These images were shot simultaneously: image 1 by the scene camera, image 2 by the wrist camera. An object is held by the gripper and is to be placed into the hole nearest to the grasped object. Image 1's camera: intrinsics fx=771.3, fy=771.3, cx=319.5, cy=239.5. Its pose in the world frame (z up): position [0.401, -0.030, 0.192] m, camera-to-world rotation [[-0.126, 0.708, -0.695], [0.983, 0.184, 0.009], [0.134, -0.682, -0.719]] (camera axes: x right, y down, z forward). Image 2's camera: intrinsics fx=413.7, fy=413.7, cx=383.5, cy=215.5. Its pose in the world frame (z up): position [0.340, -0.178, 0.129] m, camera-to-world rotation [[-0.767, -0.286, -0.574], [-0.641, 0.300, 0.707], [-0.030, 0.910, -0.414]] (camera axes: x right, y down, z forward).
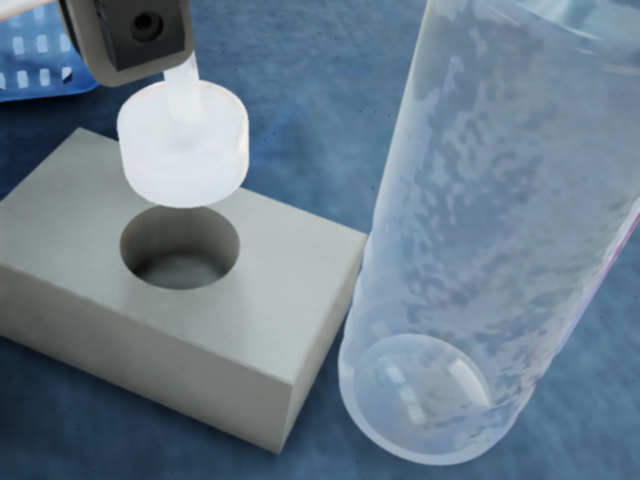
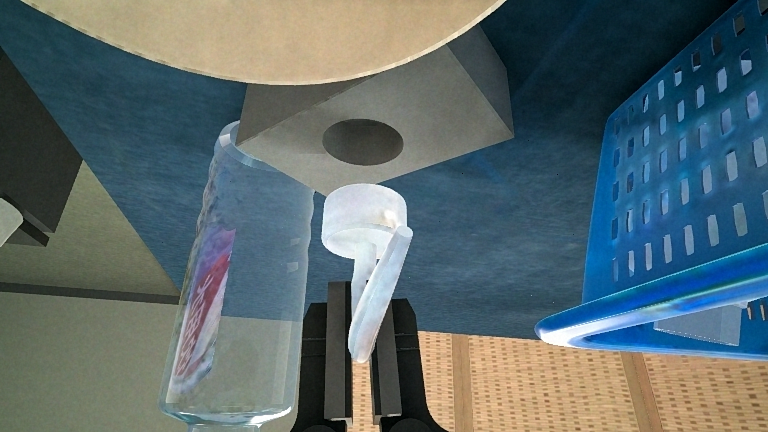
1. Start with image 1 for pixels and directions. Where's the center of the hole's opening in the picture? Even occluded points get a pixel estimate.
(180, 244)
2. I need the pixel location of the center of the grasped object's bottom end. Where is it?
(187, 168)
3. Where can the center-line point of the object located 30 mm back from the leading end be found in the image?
(177, 68)
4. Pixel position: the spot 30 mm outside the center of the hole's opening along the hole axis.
(181, 160)
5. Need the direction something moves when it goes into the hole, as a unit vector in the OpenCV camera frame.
[-0.13, 0.68, 0.72]
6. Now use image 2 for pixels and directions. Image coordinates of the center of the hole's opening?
(362, 144)
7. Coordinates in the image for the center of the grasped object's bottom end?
(365, 203)
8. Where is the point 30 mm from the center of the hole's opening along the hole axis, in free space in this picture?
(358, 212)
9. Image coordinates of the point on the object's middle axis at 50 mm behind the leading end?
(362, 338)
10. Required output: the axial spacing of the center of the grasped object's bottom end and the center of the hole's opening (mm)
24.8 mm
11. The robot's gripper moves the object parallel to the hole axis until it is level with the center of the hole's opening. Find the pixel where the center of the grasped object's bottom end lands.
(368, 148)
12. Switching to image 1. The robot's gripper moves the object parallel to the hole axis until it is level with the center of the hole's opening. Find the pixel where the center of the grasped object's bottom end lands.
(186, 235)
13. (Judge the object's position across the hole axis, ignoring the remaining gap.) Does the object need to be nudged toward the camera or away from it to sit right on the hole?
Toward it
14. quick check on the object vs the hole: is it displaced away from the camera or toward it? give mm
away from the camera, 3.1 mm
